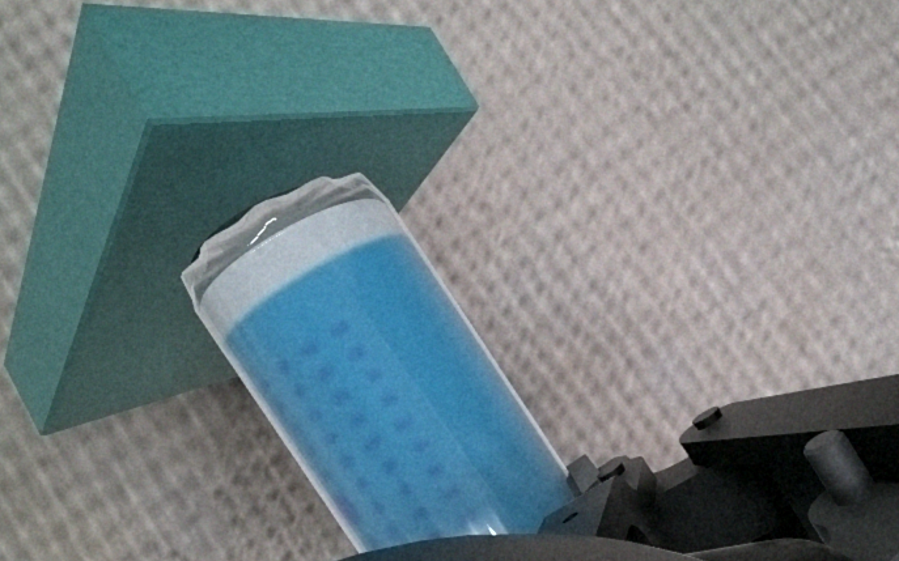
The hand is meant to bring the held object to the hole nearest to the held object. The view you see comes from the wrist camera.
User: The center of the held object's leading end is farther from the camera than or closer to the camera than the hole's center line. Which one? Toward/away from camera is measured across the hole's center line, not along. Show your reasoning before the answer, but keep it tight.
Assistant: Leading end at x=278, y=230, hole at x=287, y=240
Gap along the axis ≈ 8.6 mm
Pushed straight in, it lands at x=259, y=196
Its miss has a component of 51.5 px closer to the camera
Scale that way ≈ 2.02 px/mm
Offset = 51.5 / 2.02 = 25.5 mm
Answer: closer
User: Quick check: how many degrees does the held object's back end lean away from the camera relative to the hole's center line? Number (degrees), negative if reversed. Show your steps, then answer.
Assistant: If it were straight, the held object would be seen about 65° from end-on
It's seen about 72° from end-on
Its back end leans 72 - 65 = 7° farther from the camera, so its leading end points closer to the camera
Answer: 7
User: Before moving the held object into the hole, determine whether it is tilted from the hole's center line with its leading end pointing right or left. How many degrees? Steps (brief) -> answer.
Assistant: Leading end at x=278, y=230
50 mm back along its center line: x=410, y=427
If it were straight, that would be at x=395, y=433
The difference has a component of 15.7 px right
At about 4.91 px/mm, that's 15.7 / 4.91 = 3.2 mm
Its back end leans asin(3.2 / 50) = 4° that way, so its leading end points left
Answer: 4 deg left
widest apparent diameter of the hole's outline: 199 px
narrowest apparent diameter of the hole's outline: 84 px
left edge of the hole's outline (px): x=195, y=285
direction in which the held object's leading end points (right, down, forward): [-0.55, -0.84, -0.04]
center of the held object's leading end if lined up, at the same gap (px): x=304, y=270
